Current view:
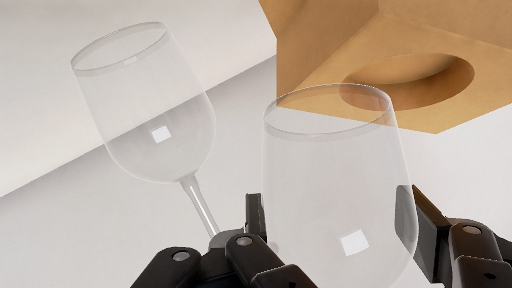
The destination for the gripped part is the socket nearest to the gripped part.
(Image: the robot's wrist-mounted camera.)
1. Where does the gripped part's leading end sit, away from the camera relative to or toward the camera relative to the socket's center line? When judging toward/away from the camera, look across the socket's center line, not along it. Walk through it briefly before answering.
Leading end at [325, 112], socket at [403, 86]
Gap along the axis ≈ 15.1 mm
Pushed straight in, it lands at [324, 79]
Its miss has a component of 16.0 px toward the camera
Scale that way ≈ 1.04 px/mm
Offset = 16.0 / 1.04 = 15.4 mm
Answer: Toward
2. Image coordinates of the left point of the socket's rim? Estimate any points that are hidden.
[338, 93]
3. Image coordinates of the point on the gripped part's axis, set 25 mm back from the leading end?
[331, 170]
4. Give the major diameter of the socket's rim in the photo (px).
137
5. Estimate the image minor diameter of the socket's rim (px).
55
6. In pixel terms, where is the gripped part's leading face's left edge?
[264, 120]
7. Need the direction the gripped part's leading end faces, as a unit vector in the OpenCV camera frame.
[-0.04, -0.95, 0.32]
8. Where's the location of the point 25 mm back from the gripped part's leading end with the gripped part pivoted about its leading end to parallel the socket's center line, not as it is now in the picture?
[327, 170]
